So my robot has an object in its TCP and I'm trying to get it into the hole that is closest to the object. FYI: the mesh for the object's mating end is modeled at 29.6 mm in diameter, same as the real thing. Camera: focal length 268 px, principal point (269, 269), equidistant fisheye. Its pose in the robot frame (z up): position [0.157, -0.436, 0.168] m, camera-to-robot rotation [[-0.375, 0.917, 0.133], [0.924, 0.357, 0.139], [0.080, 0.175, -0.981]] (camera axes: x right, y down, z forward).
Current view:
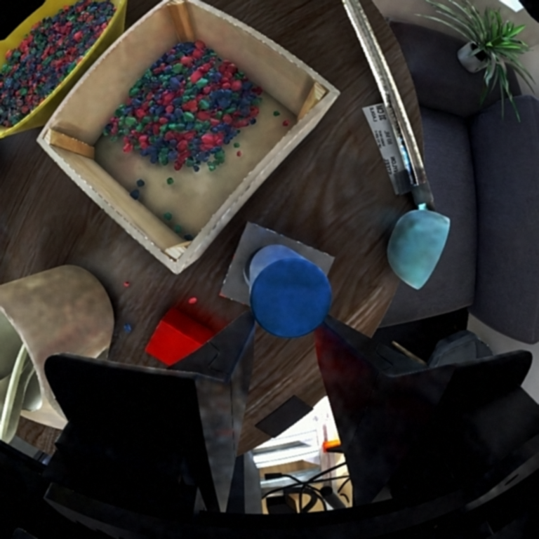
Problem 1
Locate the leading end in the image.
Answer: (275, 270)
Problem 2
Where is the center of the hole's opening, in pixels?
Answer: (269, 271)
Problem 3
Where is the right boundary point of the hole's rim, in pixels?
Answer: (294, 270)
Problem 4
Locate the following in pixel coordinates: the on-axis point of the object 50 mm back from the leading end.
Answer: (288, 292)
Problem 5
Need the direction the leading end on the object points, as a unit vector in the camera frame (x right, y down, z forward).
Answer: [-0.07, -0.16, 0.98]
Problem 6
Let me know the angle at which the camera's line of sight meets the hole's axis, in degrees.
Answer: 11°
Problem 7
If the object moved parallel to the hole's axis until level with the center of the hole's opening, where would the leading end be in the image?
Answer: (274, 268)
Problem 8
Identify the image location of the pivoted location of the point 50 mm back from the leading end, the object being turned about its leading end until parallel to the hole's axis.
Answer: (289, 293)
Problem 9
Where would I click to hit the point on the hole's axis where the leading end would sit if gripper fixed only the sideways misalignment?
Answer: (270, 273)
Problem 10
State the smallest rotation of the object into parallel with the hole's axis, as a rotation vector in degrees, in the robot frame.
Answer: [0, 0, 0]
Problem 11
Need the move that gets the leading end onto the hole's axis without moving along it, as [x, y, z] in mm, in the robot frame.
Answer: [2.9, -2.1, 0.0]
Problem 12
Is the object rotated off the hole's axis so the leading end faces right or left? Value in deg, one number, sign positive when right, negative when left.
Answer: 0
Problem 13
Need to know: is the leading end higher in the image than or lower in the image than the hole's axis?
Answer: higher
